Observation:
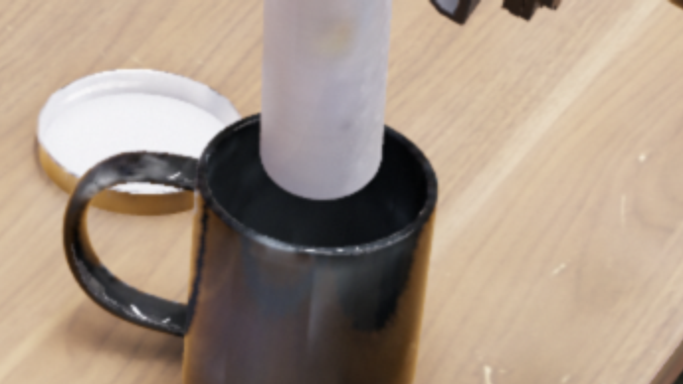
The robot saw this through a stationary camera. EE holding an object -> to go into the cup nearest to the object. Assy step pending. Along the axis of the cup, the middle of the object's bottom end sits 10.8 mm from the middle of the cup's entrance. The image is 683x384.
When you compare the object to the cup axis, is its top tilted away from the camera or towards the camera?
towards
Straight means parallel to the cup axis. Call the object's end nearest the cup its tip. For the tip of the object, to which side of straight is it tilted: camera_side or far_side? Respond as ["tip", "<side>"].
["tip", "far_side"]
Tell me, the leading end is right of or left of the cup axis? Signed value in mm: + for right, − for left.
0.2
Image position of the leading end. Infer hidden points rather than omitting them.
(320, 153)
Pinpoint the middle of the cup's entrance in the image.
(318, 176)
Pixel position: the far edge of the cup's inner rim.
(324, 110)
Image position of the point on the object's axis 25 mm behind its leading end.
(323, 110)
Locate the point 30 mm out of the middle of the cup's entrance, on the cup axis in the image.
(324, 112)
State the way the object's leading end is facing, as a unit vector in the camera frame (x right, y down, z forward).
[-0.08, 0.57, 0.82]
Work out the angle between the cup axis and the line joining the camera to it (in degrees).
53.1
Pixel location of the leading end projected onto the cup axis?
(320, 153)
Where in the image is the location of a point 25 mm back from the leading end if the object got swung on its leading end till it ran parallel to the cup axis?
(326, 99)
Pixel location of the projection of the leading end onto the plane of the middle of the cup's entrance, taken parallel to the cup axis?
(318, 176)
